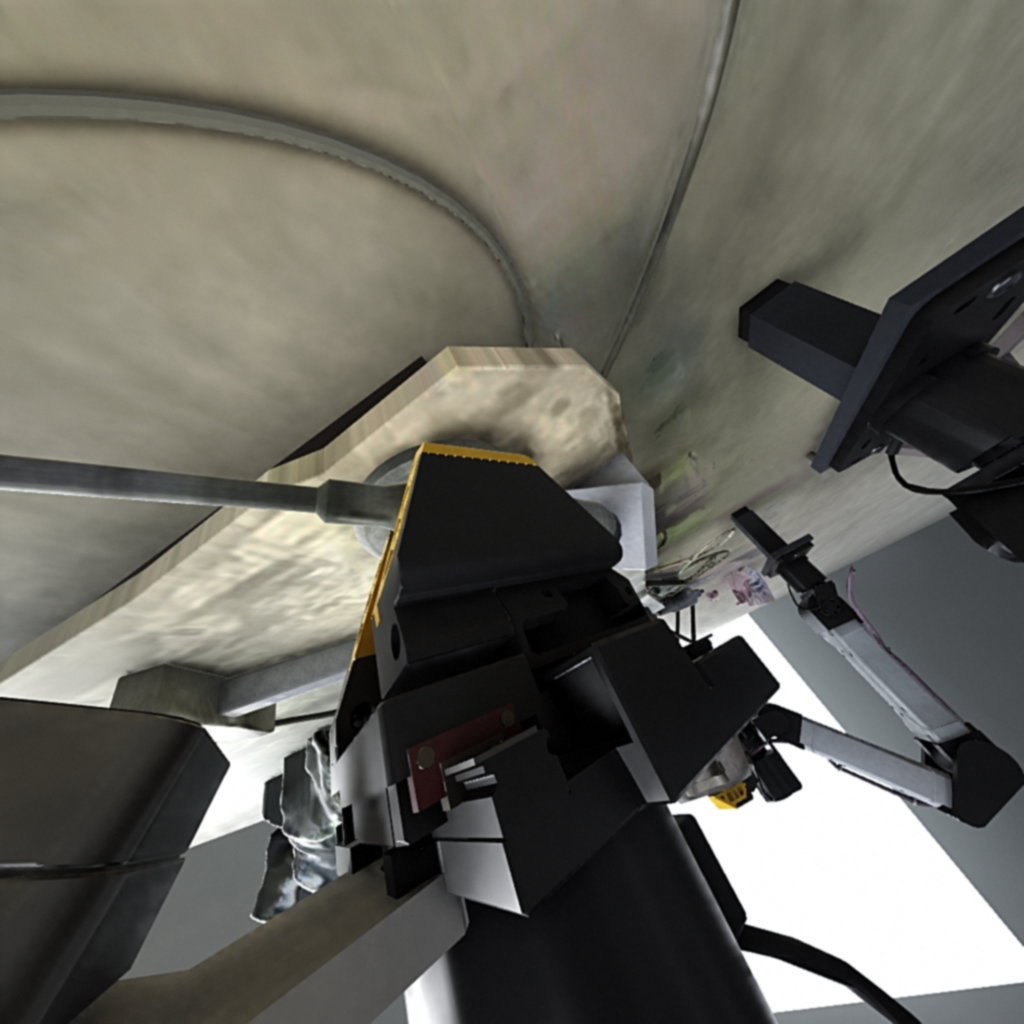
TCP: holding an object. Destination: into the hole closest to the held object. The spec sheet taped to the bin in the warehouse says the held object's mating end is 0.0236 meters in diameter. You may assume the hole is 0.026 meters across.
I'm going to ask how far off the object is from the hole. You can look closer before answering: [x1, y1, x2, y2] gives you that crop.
[550, 470, 670, 590]
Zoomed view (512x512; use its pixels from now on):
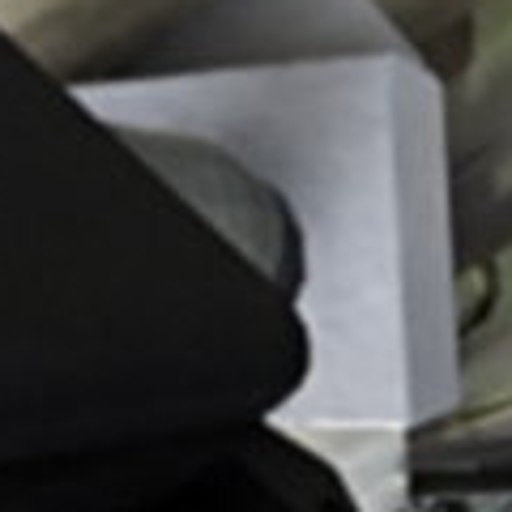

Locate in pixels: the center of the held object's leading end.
(223, 237)

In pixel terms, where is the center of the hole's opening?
(201, 259)

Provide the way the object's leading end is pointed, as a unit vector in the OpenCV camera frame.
[0.84, 0.08, 0.53]

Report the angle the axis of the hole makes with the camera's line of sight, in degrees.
18.7°

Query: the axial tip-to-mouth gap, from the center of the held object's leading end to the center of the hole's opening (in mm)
6.9 mm

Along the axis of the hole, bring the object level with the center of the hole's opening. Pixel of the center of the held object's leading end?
(240, 238)

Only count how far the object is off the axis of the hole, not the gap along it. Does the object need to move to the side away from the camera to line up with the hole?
Yes

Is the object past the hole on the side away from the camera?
No

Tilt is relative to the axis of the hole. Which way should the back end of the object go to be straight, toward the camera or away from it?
Toward the camera, by 23.9°.

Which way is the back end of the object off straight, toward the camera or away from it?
Away from the camera, by 23.9°.
